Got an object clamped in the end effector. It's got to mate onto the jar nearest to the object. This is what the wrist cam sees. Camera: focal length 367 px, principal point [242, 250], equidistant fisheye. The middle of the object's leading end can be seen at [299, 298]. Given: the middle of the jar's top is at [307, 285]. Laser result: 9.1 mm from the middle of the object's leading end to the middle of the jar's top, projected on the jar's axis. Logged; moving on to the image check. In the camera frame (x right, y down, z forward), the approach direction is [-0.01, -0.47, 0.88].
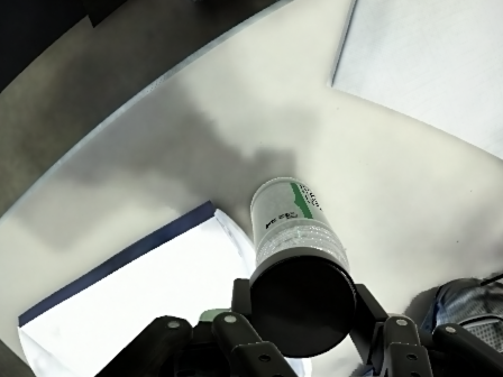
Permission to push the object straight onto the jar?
Not yet. Swing the object's rear end 11 degrees farther from the camera, pivoting on its leading end. Move the object 5.1 mm right. Then push it straight on.
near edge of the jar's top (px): [297, 247]
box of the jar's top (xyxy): [262, 245, 350, 320]
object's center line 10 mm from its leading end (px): [302, 308]
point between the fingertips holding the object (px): [297, 298]
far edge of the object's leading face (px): [311, 342]
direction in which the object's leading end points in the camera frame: [0.02, -0.29, 0.96]
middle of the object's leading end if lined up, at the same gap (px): [310, 296]
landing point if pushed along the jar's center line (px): [296, 287]
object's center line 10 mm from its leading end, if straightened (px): [302, 311]
